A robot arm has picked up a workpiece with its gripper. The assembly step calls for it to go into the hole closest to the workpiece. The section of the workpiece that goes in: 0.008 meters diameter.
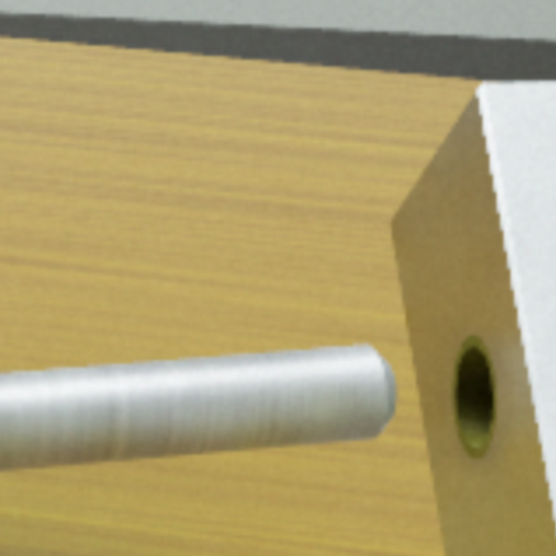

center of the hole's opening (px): (474, 397)
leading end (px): (385, 390)
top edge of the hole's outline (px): (472, 346)
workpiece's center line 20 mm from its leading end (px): (159, 409)
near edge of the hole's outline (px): (492, 396)
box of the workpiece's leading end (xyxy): [367, 343, 403, 437]
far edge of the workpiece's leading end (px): (367, 391)
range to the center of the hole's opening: 22.2 cm
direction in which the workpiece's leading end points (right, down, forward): [0.97, -0.09, 0.22]
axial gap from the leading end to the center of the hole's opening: 7.9 mm
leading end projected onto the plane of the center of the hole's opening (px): (474, 387)

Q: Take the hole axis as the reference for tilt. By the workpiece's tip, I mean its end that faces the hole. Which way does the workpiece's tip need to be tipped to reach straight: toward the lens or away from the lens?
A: Toward the lens, by 3°.

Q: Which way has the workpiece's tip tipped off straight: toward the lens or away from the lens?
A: Away from the lens, by 3°.

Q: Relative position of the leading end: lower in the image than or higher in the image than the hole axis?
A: higher

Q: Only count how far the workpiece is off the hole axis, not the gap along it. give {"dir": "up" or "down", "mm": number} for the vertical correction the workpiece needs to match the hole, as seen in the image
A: {"dir": "down", "mm": 0.8}

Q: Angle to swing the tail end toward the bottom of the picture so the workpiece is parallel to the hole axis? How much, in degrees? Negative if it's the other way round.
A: -2

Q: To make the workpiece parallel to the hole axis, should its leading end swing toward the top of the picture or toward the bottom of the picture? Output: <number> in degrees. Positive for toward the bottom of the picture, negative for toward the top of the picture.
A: 2
